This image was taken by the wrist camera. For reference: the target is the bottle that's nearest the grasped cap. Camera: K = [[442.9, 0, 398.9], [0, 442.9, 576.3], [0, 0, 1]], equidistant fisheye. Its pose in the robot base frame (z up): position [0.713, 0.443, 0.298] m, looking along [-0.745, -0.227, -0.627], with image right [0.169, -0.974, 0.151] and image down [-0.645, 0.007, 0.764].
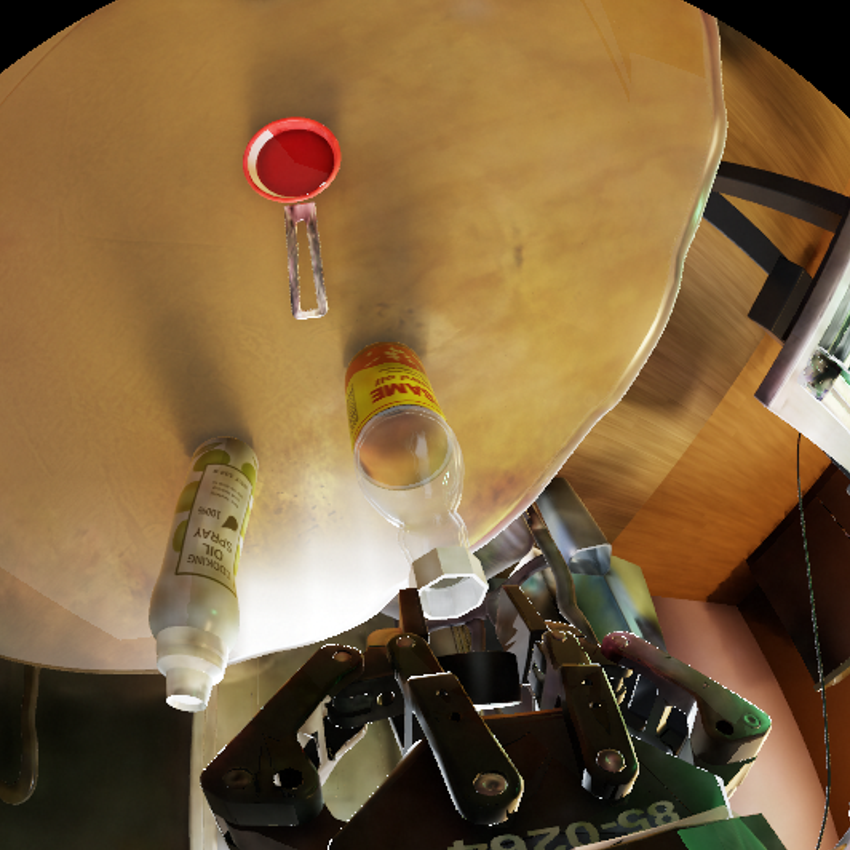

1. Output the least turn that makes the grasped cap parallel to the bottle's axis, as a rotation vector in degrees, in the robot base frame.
[2, 19, 0]
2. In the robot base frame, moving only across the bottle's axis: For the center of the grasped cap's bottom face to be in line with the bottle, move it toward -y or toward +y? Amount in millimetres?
-y, 1 mm
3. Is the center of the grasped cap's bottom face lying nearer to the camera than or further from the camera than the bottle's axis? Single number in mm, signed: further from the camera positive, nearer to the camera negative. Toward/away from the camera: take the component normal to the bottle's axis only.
-1
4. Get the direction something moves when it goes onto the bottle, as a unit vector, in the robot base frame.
[0.00, 0.00, -1.00]
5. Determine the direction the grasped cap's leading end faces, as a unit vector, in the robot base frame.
[0.33, -0.03, -0.94]
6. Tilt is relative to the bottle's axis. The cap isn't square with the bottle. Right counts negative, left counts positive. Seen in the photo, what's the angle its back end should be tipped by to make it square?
-9°
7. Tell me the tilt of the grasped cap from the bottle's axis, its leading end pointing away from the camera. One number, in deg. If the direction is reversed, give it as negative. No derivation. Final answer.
-17
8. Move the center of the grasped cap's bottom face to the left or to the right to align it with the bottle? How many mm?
0 mm
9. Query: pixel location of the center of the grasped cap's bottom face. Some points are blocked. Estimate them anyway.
(467, 660)
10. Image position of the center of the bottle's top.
(451, 597)
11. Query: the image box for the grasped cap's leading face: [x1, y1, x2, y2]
[417, 649, 515, 669]
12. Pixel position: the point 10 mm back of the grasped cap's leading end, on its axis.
(469, 688)
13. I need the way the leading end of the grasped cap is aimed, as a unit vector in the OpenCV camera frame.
[-0.06, -0.93, 0.35]
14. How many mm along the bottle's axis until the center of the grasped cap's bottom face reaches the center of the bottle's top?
28 mm
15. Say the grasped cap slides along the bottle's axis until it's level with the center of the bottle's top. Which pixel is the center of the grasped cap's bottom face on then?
(449, 596)
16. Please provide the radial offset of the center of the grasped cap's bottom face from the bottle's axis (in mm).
1 mm
